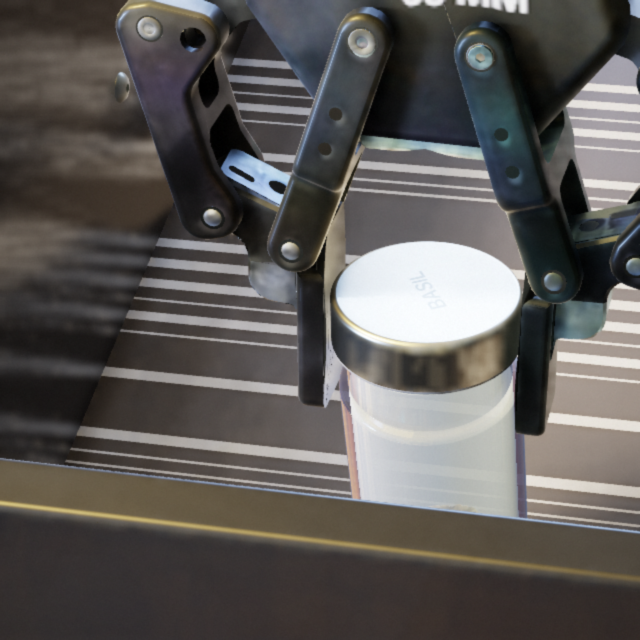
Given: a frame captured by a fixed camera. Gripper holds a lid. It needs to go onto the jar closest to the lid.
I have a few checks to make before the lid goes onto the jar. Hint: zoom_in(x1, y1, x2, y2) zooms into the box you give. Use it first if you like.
zoom_in(270, 210, 580, 520)
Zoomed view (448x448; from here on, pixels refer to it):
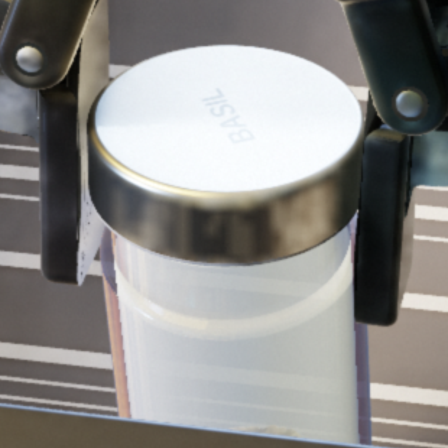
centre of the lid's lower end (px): [225, 187]
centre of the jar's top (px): [231, 234]
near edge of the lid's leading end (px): [233, 268]
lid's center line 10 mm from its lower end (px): [225, 136]
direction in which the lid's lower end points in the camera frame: [0.03, 0.83, 0.56]
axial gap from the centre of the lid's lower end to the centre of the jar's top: 13 mm
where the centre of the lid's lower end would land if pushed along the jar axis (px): [230, 242]
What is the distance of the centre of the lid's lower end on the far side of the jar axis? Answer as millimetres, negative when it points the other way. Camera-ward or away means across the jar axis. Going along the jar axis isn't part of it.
-2
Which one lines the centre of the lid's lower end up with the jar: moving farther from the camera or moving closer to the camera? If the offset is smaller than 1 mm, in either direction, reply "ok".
farther
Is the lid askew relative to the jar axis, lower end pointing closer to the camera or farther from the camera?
closer
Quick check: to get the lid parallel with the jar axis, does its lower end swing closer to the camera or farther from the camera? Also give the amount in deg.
farther, 9°
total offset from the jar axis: 2 mm
